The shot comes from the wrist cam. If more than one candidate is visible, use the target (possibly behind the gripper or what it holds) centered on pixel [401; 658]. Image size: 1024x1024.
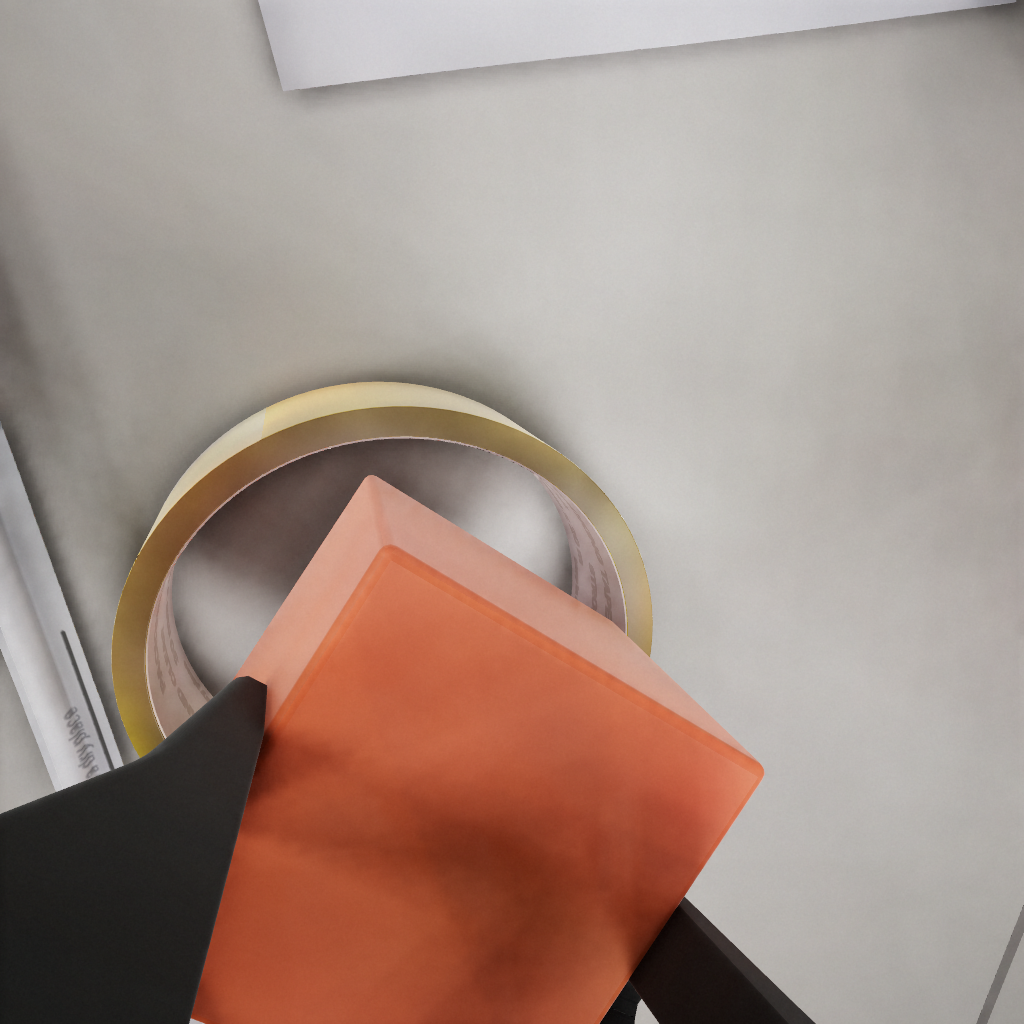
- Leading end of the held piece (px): [411, 683]
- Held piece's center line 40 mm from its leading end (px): [440, 822]
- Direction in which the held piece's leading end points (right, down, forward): [-0.20, -0.18, 0.96]
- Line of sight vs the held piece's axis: 23°
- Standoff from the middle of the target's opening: 6.4 mm
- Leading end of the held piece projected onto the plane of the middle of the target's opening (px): [407, 665]
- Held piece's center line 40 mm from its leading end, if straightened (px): [452, 852]
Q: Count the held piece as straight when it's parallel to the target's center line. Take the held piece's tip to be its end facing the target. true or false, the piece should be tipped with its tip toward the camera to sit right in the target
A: true
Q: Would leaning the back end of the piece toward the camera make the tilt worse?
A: Yes
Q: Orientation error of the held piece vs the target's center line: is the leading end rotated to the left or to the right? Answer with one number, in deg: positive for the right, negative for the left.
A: 1
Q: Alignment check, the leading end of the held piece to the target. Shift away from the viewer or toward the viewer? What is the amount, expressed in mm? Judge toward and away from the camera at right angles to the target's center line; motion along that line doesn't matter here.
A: Toward, 1.5 mm
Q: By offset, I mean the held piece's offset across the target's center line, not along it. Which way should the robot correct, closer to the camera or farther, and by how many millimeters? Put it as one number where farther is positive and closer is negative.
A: -1.5 mm
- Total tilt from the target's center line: 6°
